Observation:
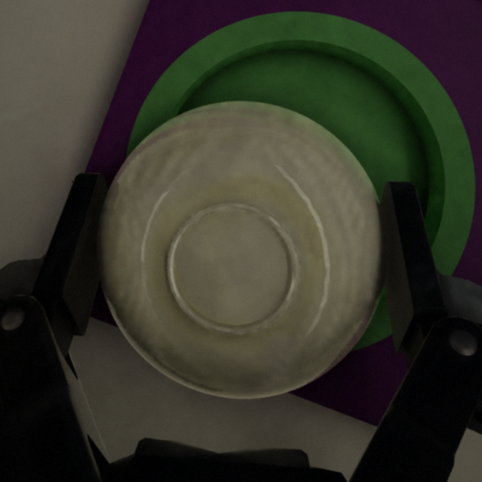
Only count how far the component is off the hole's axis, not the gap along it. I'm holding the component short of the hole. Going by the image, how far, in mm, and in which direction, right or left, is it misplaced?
17.5 mm, left

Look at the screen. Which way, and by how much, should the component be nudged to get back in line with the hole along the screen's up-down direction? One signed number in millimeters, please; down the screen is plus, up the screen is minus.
-16.9 mm

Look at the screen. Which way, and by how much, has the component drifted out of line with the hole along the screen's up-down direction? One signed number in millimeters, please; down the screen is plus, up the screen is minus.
+16.9 mm

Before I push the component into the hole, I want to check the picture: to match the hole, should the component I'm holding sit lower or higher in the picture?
higher

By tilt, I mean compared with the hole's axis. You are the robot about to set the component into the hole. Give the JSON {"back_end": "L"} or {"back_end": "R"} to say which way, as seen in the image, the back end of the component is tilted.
{"back_end": "L"}

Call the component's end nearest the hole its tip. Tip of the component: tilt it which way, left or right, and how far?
4° to the left

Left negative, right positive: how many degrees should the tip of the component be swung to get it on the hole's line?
-4°
